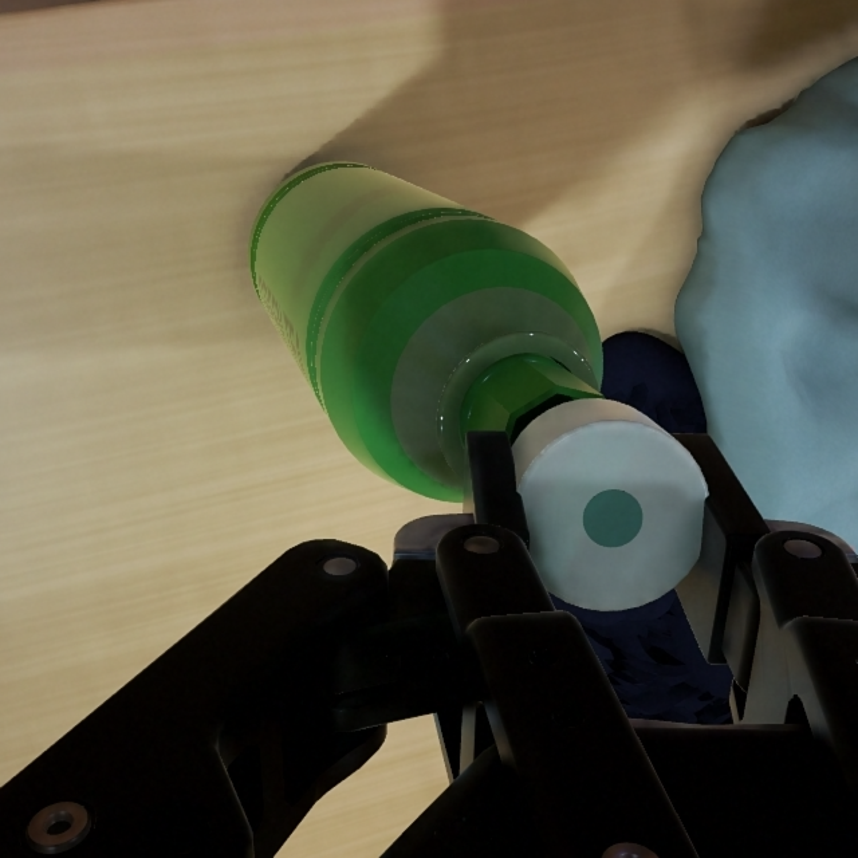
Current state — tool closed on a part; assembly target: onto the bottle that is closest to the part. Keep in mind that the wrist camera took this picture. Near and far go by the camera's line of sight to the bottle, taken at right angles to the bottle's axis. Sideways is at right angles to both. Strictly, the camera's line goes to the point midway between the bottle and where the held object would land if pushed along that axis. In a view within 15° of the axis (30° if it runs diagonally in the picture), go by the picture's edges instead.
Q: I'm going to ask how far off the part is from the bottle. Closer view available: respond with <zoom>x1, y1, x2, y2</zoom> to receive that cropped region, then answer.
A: <zoom>440, 330, 730, 620</zoom>
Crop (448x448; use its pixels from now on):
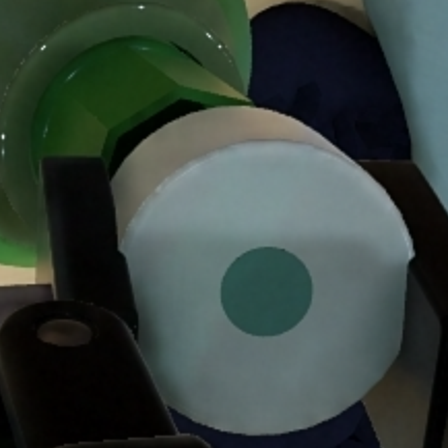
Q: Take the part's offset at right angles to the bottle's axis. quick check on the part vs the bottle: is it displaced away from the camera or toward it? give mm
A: away from the camera, 2.8 mm
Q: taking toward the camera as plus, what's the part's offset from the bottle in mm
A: -2.8 mm
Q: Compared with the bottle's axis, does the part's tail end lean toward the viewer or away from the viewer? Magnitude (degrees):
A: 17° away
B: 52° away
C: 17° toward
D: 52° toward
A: C
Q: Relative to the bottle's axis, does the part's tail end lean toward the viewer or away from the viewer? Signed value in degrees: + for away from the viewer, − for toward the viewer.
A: -17
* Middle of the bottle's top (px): [184, 187]
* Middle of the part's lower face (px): [230, 239]
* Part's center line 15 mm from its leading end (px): [255, 276]
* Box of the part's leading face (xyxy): [94, 104, 365, 369]
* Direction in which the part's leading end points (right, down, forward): [-0.01, -0.19, 0.98]
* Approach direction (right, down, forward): [-0.28, -0.33, 0.90]
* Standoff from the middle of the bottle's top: 9.8 mm
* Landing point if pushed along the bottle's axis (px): [194, 206]
